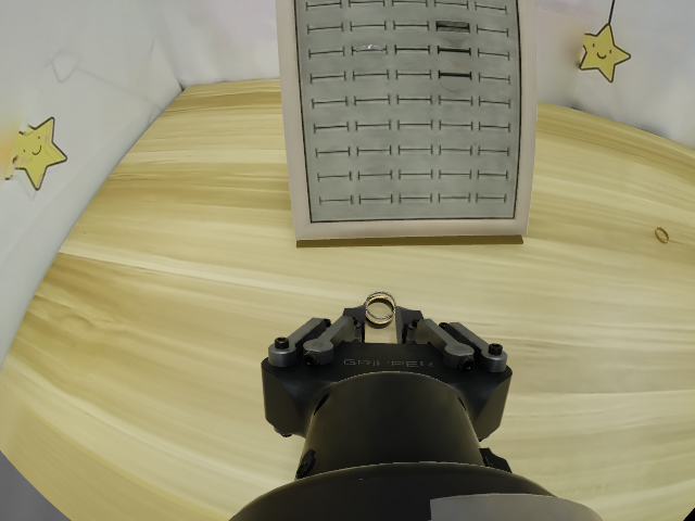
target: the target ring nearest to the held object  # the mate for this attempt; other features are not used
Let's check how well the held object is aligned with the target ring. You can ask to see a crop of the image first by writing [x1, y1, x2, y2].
[340, 260, 450, 370]
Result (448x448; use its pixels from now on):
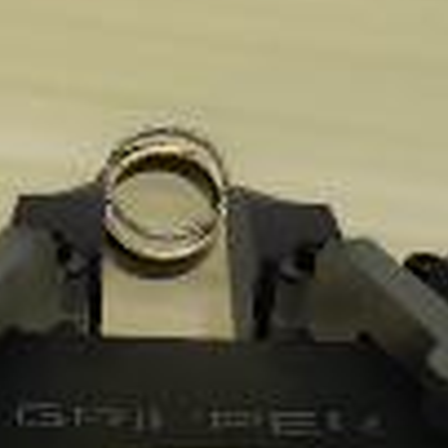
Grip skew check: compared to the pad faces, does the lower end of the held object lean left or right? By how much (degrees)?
Hard to tell from this view: probably between 13 degrees left and 57 degrees right. I'd look again from closer, or from another side.
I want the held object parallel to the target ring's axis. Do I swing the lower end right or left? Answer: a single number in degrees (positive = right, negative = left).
1
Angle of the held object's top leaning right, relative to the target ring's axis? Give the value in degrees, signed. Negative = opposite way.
1
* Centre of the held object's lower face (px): (165, 185)
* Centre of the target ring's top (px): (165, 198)
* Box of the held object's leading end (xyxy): [102, 130, 228, 243]
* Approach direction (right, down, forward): [0.06, 0.57, 0.82]
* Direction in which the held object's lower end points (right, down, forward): [0.03, 0.56, 0.83]
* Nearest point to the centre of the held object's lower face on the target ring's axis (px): (165, 185)
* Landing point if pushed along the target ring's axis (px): (164, 199)
